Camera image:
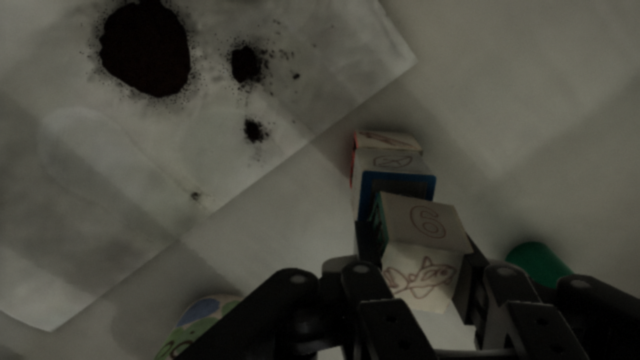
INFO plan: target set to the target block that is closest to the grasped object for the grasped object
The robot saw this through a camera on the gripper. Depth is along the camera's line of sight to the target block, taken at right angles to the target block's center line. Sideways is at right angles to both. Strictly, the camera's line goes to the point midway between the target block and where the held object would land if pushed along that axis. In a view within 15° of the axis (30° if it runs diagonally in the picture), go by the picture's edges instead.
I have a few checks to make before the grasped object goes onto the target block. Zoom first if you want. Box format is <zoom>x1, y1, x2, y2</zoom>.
<zoom>300, 130, 470, 300</zoom>
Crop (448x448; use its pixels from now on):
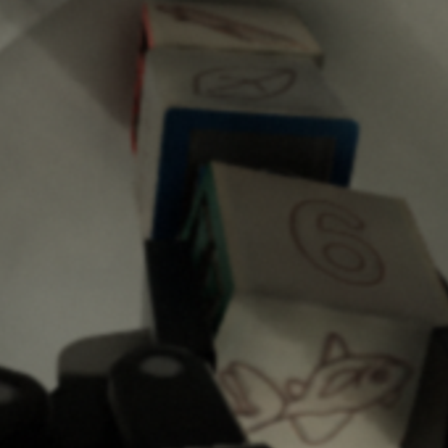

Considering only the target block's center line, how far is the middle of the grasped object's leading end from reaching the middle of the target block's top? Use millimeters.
3.9 mm

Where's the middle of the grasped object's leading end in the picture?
(275, 255)

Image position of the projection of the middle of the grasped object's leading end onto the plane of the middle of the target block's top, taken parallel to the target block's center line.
(270, 243)

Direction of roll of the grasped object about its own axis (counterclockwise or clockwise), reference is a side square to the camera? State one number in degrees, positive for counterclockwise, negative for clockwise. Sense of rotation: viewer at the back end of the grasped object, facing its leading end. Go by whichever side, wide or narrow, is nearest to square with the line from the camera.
-30

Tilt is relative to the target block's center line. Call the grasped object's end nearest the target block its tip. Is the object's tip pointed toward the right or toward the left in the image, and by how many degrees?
Toward the right, 4°

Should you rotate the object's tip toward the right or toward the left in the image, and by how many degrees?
Toward the left, 4°

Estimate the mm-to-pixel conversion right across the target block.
6.5

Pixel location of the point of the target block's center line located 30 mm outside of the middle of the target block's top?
(288, 303)

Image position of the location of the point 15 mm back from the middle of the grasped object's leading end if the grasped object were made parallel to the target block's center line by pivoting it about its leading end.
(294, 306)

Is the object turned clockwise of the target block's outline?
Yes.

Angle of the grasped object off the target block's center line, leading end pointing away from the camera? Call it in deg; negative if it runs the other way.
-8

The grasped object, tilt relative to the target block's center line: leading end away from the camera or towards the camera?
towards

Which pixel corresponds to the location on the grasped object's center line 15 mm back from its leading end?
(291, 320)

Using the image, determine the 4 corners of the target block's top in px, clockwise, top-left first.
(164, 107), (363, 120), (331, 290), (144, 278)

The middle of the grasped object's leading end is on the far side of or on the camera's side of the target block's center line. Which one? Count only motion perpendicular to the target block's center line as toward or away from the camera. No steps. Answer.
far side

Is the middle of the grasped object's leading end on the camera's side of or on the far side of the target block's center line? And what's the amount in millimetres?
8.0 mm to the far side

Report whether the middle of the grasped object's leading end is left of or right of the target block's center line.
right

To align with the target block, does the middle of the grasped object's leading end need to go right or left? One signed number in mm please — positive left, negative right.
0.6

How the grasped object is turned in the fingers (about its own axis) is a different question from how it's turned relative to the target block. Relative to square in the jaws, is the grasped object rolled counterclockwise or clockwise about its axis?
clockwise

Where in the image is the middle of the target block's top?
(250, 201)

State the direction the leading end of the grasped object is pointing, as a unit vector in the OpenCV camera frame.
[0.01, -0.52, 0.85]
